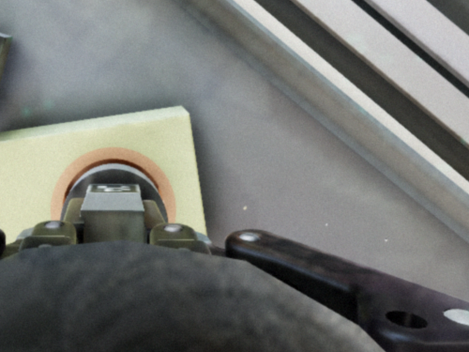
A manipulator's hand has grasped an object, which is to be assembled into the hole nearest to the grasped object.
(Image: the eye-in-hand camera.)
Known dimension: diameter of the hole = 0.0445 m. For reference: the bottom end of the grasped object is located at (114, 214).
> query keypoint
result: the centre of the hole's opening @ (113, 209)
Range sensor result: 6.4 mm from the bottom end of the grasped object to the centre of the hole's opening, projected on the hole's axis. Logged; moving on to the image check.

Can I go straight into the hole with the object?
Not yet. Tilt the object's back end 9.8° to the far side, pivoting on its leading end. Then guide it straight in.
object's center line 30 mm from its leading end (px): (113, 232)
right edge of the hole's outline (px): (164, 205)
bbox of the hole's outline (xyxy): [62, 158, 164, 260]
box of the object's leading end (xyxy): [64, 163, 164, 267]
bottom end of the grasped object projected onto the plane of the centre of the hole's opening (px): (113, 209)
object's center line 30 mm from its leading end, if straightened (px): (117, 246)
